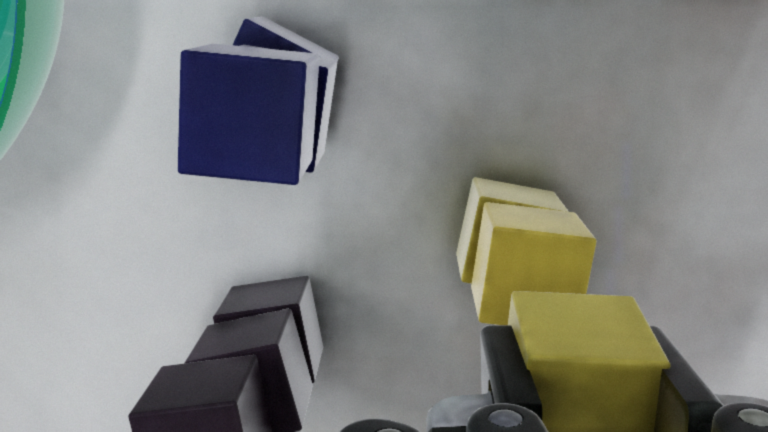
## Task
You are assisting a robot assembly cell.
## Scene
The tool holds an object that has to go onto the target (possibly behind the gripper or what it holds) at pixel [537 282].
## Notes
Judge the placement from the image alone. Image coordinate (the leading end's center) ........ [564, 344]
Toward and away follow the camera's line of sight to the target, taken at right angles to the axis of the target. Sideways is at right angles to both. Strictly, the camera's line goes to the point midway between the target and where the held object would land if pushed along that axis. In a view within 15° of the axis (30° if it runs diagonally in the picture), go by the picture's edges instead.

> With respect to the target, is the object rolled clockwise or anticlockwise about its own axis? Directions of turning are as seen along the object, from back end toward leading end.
anticlockwise

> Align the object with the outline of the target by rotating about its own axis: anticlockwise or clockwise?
clockwise

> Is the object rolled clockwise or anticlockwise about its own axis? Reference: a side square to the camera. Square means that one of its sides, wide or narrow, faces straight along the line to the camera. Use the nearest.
clockwise

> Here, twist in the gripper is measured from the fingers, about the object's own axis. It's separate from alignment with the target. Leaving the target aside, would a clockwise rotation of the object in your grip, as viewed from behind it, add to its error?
Yes

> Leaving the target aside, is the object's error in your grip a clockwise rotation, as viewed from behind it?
Yes

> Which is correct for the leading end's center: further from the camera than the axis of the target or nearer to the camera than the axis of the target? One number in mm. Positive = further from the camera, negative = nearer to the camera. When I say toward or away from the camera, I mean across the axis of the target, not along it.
4.3

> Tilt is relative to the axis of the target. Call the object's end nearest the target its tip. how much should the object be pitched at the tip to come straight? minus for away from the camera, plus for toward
-7.2°

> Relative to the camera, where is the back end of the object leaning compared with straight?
Away from the camera
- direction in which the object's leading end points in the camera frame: [0.02, -0.39, 0.92]
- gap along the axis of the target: 28.1 mm
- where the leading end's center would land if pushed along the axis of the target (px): [543, 297]
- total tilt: 7.8°
